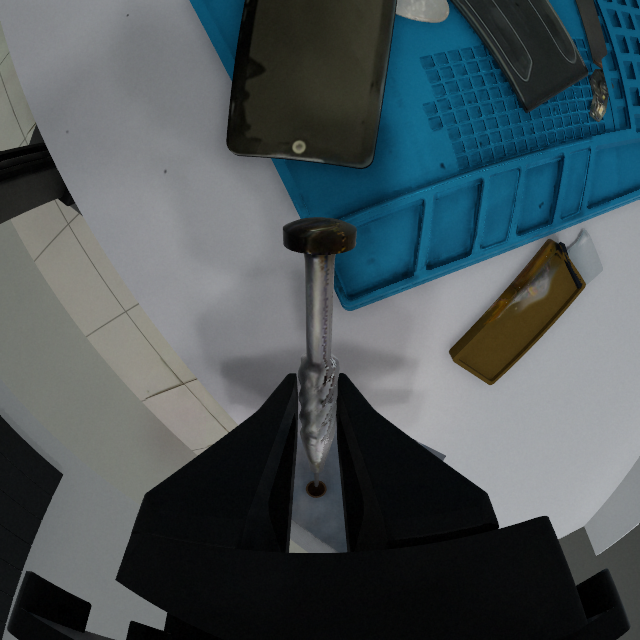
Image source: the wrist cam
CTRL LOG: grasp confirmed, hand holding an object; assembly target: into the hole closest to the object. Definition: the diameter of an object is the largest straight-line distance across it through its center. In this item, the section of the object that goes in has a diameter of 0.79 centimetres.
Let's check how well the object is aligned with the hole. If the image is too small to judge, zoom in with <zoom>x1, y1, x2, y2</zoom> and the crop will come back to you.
<zoom>270, 430, 370, 530</zoom>
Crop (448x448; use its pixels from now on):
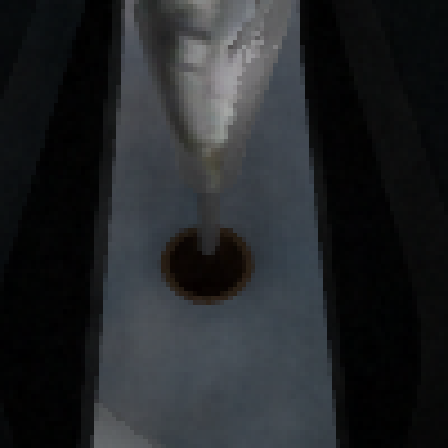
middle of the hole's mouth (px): (207, 263)
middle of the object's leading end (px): (208, 247)
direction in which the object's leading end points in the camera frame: [-0.01, 0.85, 0.53]
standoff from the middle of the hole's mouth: 1 mm
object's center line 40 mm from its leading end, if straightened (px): (209, 47)
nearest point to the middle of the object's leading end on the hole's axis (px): (207, 261)
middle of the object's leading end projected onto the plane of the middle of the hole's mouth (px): (208, 250)

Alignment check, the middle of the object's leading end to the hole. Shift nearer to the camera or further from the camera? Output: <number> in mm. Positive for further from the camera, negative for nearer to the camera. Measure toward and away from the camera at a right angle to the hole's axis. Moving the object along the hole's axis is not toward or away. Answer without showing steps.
-2

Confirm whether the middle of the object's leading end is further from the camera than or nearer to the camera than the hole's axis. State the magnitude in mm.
further, 2 mm
